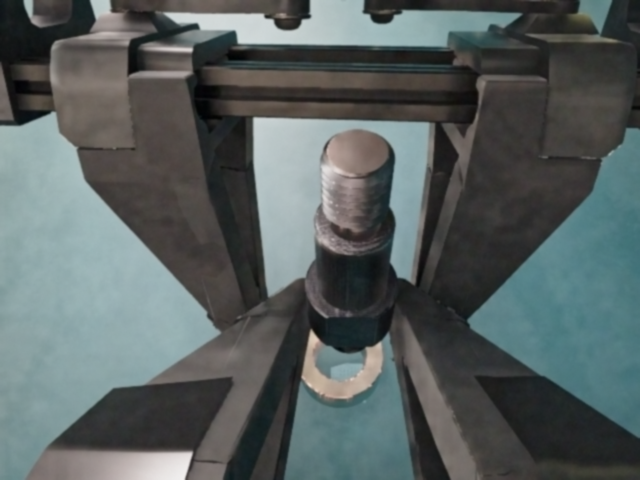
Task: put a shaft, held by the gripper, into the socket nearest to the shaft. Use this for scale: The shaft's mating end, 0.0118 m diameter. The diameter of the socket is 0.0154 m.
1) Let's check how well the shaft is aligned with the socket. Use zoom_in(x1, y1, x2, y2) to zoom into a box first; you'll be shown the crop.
zoom_in(200, 240, 420, 460)
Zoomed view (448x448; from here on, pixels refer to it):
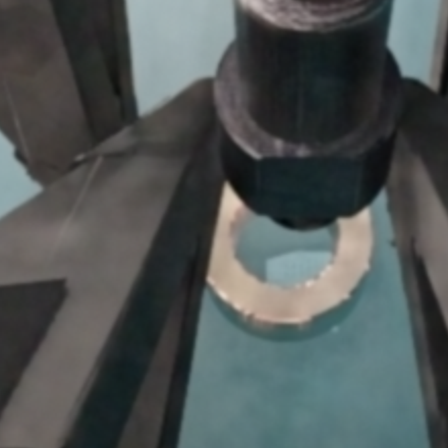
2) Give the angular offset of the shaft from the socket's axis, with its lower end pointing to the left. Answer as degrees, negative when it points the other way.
0.9
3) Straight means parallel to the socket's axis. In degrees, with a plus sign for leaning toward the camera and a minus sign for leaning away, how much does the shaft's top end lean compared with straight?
-2.3°
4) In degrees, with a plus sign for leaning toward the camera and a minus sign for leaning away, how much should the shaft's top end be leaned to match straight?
+2.3°
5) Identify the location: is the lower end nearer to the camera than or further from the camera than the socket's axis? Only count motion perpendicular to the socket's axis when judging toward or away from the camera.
nearer
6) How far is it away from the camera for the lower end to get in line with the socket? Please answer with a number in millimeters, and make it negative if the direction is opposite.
2.1
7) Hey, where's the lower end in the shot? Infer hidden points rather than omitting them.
(301, 191)
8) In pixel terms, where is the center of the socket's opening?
(284, 233)
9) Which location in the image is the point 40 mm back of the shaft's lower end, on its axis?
(310, 11)
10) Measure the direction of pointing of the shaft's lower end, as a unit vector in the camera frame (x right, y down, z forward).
[0.02, 0.57, 0.82]
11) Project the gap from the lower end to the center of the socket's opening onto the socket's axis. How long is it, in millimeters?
20.5 mm
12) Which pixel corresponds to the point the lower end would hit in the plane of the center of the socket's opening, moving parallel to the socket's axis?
(301, 248)
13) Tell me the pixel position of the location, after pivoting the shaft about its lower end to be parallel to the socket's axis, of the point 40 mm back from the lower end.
(303, 26)
